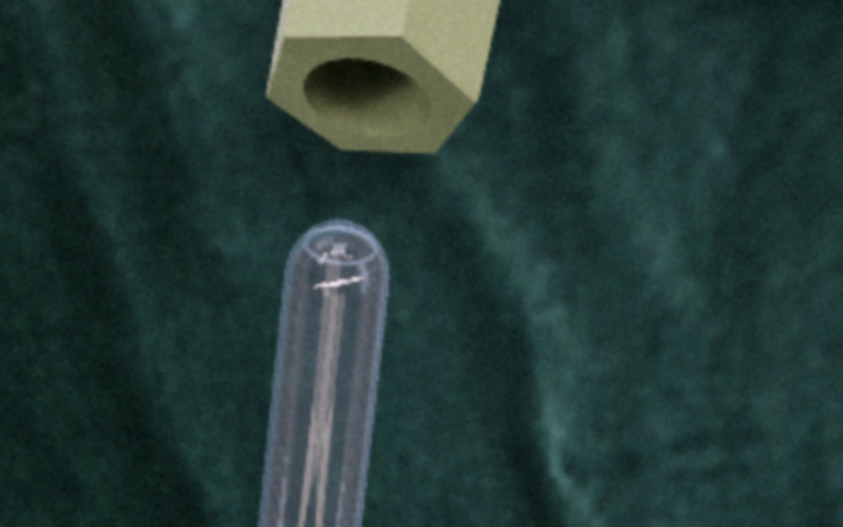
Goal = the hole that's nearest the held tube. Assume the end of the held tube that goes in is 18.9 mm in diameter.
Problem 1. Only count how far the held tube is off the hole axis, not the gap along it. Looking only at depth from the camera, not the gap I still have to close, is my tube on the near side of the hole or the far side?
It's on the near side.

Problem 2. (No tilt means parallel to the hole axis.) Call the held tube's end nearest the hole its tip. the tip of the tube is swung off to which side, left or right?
left

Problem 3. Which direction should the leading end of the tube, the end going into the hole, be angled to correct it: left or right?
right

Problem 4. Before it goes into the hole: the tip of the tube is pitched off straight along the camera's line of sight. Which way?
Away from the lens

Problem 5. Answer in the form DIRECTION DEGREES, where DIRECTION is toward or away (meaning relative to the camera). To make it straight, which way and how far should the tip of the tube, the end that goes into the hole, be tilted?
toward 6
